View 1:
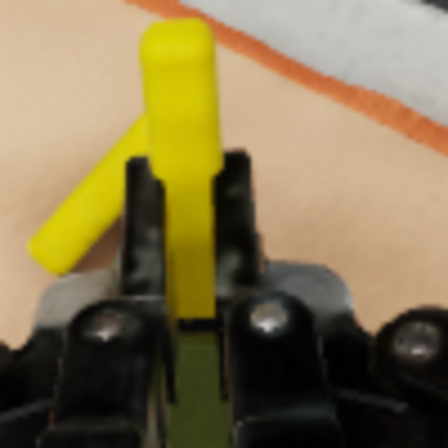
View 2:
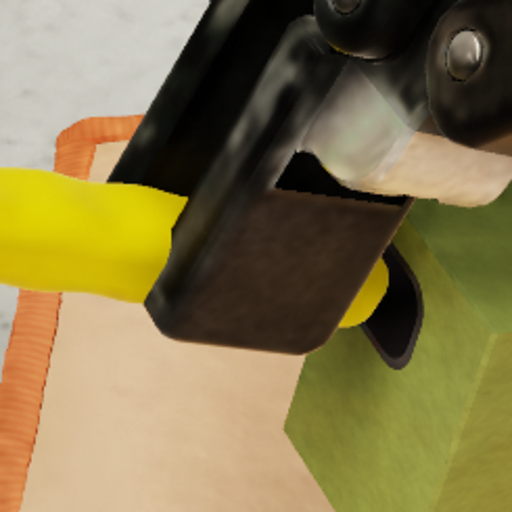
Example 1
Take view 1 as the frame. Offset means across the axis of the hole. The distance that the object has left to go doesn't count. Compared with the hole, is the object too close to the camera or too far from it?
Too close
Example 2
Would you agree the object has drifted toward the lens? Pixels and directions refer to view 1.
Yes
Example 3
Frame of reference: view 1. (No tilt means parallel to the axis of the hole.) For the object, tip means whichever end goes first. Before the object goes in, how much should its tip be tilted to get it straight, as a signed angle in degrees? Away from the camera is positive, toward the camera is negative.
-17°
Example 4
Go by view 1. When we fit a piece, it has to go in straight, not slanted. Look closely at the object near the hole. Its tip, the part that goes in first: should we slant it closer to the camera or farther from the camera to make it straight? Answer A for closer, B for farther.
A
